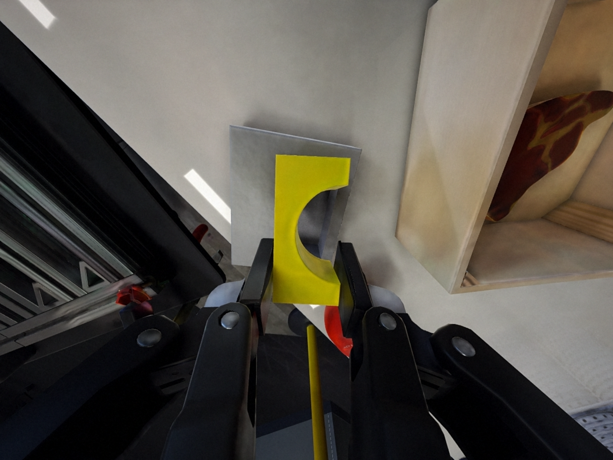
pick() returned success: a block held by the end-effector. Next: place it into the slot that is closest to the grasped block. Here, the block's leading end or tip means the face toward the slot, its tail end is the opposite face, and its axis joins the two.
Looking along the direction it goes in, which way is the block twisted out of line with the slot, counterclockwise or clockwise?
It's twisted 6° counterclockwise out of line.
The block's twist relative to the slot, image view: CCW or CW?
CCW
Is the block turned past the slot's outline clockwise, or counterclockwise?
counterclockwise
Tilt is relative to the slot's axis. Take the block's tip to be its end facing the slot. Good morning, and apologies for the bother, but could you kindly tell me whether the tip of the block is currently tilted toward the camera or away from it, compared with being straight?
Away
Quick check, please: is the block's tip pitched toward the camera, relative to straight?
No
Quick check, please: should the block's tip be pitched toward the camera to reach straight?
Yes
